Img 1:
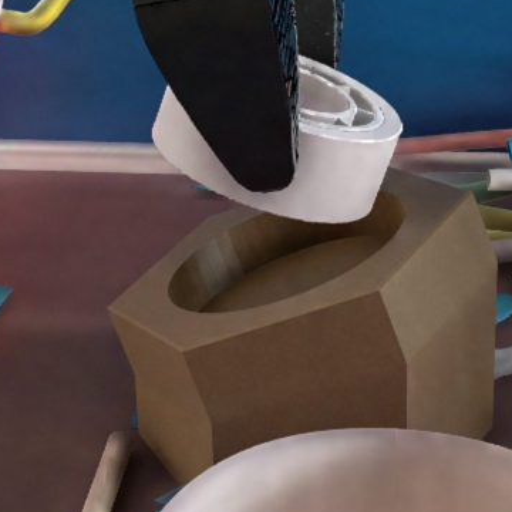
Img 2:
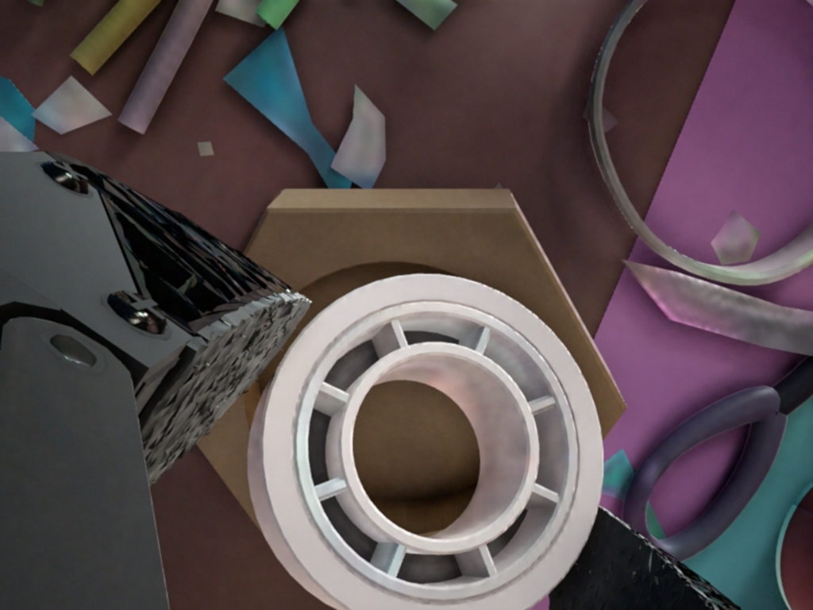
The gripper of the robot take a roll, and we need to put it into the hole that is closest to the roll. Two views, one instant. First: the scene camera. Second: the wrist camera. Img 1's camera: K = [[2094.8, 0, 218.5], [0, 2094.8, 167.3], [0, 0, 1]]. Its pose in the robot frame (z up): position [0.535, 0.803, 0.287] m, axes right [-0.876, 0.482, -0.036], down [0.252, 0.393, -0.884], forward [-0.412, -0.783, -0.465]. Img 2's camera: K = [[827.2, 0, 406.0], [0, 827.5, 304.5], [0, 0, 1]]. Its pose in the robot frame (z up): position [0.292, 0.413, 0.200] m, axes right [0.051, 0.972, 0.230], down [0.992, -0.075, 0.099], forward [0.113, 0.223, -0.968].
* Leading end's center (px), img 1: (262, 168)
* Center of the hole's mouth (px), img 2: (393, 406)
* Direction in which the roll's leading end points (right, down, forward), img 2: [-0.27, 0.27, 0.93]
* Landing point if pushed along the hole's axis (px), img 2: (410, 403)
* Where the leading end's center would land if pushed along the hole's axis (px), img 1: (294, 250)
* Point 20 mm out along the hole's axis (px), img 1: (255, 171)

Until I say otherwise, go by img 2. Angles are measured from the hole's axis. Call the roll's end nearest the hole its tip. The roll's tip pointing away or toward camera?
away

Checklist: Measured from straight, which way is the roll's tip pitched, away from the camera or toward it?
The tip is pitched 36.8° away from the camera.
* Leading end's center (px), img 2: (405, 458)
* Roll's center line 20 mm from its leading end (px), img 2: (441, 444)
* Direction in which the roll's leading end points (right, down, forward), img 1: [-0.32, 0.89, 0.34]

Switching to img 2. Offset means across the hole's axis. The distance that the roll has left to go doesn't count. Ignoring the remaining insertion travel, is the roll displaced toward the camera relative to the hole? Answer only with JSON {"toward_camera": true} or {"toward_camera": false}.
{"toward_camera": true}
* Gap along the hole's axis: 21 mm
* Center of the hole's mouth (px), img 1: (285, 249)
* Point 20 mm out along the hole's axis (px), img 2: (386, 458)

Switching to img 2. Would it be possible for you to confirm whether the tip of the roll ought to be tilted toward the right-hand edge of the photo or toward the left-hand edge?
It ought to be tilted toward the right-hand edge.
